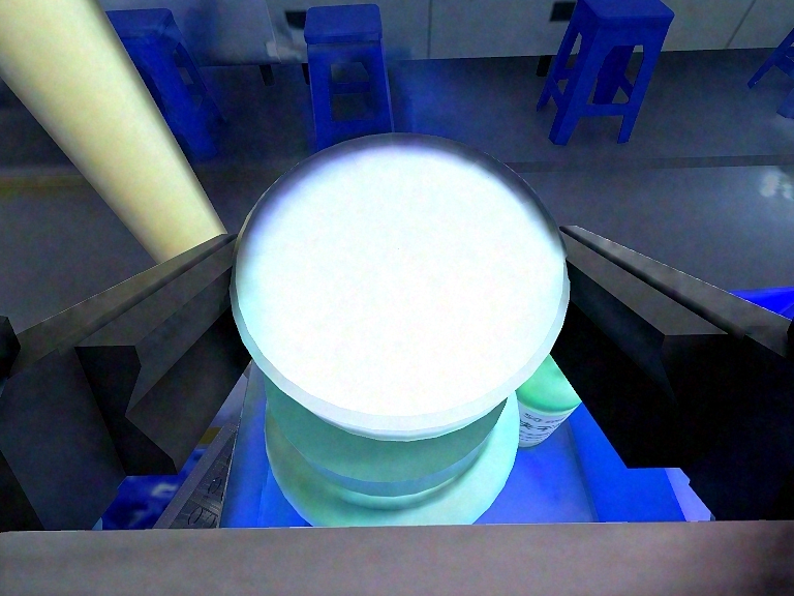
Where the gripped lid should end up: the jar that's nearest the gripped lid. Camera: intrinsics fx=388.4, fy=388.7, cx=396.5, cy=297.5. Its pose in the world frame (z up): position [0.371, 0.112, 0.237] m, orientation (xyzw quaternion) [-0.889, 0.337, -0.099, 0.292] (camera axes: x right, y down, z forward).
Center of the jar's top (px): (387, 348)
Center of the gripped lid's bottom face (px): (399, 293)
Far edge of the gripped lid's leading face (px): (392, 185)
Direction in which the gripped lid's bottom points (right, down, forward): [0.02, 0.43, 0.90]
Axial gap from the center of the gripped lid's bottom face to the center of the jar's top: 10.1 mm
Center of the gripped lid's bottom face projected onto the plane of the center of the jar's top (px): (400, 317)
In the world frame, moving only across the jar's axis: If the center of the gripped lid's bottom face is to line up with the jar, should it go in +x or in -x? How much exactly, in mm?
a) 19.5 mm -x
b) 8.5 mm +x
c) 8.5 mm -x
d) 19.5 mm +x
c
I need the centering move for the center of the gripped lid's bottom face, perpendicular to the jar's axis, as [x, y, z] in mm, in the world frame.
[-8.5, -5.0, 0.0]
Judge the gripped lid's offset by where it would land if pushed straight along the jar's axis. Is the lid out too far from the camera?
Yes
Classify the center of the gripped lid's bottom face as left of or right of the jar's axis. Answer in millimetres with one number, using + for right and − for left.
3.6
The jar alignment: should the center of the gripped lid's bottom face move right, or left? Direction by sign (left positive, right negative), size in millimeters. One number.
3.6
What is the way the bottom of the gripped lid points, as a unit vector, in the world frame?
[0.12, 0.14, -0.98]
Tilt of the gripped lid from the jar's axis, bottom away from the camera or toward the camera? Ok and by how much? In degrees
Away, 10°
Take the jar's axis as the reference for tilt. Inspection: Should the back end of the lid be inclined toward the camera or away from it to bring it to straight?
The back end should be inclined 10° away from the camera.
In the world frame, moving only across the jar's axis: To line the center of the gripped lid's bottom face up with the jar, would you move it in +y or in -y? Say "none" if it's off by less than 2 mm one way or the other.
-y
